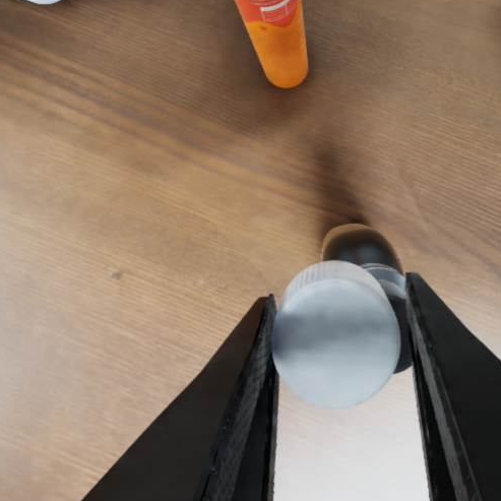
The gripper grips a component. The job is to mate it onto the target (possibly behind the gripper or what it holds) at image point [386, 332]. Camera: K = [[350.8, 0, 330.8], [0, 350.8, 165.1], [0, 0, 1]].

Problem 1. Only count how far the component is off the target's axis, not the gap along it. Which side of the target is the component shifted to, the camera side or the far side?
The camera side, 10 mm.

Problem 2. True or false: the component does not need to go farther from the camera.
False

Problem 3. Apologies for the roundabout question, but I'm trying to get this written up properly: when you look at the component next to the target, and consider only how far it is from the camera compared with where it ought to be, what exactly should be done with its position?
Move it farther from the camera

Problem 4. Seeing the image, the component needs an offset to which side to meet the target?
The right

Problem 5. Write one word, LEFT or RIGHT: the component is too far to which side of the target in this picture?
LEFT

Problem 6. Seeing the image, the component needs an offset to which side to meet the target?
The right

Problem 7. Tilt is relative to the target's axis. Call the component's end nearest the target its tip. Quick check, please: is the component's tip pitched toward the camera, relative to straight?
Yes

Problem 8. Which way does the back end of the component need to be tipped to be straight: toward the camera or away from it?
The back end needs to be tipped toward the camera.
